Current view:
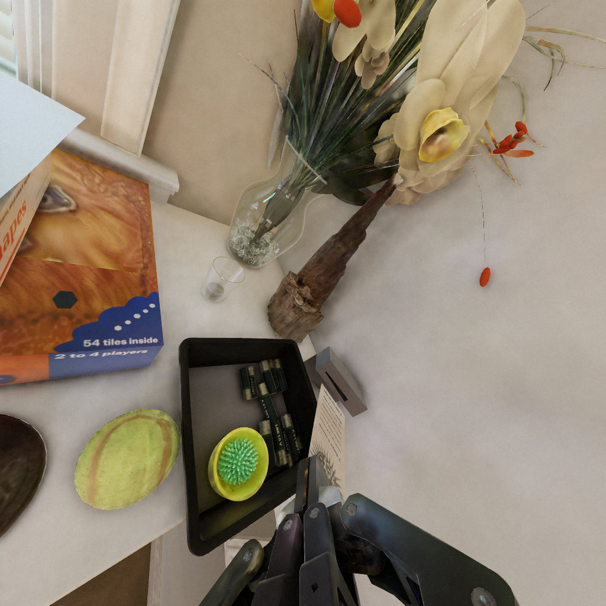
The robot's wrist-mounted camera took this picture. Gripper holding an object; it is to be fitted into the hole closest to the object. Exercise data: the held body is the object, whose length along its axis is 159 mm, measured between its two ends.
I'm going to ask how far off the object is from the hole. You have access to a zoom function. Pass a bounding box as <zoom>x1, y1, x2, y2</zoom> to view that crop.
<zoom>150, 310, 440, 600</zoom>
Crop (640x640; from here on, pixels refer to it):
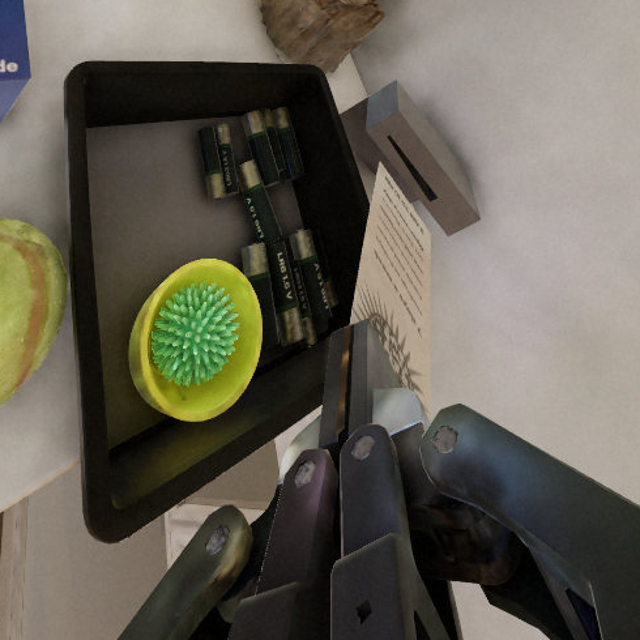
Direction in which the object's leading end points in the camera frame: [0.17, 0.01, 0.99]
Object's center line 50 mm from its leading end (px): [402, 240]
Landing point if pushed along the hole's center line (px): [403, 164]
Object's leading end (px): [405, 197]
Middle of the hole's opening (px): [412, 167]
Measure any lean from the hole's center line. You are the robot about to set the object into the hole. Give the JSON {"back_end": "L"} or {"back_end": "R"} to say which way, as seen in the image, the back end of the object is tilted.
{"back_end": "L"}
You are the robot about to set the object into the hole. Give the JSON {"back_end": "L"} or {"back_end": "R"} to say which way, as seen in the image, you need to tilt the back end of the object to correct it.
{"back_end": "R"}
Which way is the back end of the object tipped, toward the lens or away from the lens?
Toward the lens
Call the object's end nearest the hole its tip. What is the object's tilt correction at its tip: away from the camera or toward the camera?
The tip needs 15° toward the camera.
